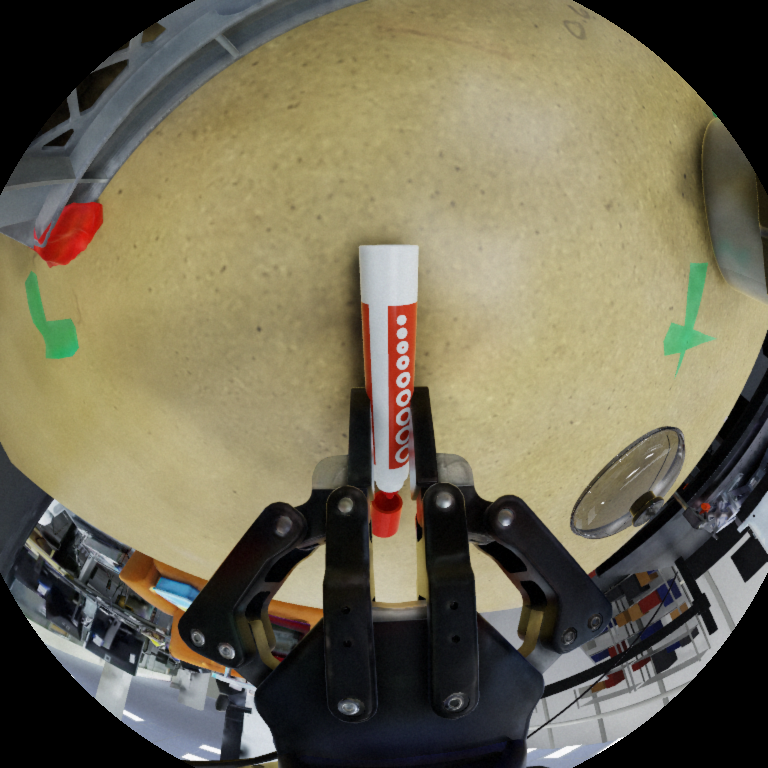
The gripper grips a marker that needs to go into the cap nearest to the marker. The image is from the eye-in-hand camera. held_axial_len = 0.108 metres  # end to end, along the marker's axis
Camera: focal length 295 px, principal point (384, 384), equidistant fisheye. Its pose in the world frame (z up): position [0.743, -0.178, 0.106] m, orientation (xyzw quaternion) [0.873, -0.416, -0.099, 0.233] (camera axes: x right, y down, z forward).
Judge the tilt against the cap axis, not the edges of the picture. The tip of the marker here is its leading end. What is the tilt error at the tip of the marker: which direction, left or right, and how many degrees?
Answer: Right, 6°

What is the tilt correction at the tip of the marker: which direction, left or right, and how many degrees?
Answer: Left, 6°

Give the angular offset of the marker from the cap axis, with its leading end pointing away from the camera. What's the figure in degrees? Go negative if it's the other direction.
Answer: -1

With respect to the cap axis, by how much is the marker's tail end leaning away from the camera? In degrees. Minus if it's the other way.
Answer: 1

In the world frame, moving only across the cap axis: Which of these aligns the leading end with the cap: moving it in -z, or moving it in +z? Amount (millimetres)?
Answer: -z, 7.0 mm

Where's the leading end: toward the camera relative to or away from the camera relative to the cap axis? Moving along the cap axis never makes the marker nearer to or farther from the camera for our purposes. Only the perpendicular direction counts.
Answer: Toward

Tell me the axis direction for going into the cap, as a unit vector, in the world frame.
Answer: [-0.83, -0.56, 0.00]
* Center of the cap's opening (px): (387, 501)
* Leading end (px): (389, 496)
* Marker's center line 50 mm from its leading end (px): (389, 408)
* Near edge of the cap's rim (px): (385, 511)
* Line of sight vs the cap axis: 38°
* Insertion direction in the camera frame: [-0.09, 0.87, 0.49]
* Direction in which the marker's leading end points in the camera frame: [0.01, 0.89, 0.47]
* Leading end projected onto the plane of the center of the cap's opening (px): (387, 511)
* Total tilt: 6°
